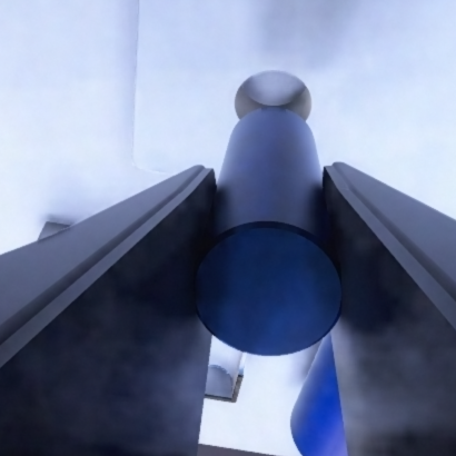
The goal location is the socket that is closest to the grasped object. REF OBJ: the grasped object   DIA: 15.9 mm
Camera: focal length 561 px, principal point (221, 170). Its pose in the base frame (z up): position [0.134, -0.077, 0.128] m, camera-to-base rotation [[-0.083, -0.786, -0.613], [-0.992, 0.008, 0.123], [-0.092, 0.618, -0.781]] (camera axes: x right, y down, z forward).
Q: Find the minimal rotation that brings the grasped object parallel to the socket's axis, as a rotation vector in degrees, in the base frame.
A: [-1, -19, 0]
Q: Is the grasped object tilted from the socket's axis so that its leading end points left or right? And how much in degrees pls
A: 0°
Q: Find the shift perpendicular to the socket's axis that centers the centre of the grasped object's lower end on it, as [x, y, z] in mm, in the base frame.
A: [-5.5, 0.4, 0.0]
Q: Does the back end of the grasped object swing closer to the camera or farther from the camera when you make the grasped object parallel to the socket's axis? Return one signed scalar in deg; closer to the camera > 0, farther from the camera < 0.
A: -19
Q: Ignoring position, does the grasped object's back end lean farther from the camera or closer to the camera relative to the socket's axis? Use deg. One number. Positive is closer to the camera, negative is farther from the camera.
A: 19
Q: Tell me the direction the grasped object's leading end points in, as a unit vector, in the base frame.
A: [-0.32, 0.02, -0.95]
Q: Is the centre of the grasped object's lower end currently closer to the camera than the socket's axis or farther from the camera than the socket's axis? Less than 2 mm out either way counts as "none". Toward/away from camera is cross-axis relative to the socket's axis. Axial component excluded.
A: closer
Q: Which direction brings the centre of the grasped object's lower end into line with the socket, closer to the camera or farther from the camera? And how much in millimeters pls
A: farther, 5.6 mm
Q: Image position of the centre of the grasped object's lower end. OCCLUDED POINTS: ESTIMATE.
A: (271, 148)
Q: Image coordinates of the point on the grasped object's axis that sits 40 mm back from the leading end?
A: (268, 250)
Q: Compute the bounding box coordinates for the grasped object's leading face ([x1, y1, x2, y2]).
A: [228, 106, 315, 188]
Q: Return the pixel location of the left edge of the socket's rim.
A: (234, 103)
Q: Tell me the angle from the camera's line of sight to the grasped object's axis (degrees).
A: 17°
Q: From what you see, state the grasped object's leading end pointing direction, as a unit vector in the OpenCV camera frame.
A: [0.09, -0.34, 0.94]
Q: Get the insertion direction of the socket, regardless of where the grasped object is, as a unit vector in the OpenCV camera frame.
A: [0.09, -0.62, 0.78]
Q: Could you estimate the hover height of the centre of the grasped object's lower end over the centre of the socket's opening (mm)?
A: 24.2 mm
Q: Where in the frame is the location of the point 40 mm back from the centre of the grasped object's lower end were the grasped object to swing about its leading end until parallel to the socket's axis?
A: (264, 330)
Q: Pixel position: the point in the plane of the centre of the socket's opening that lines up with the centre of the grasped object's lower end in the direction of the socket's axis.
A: (274, 83)
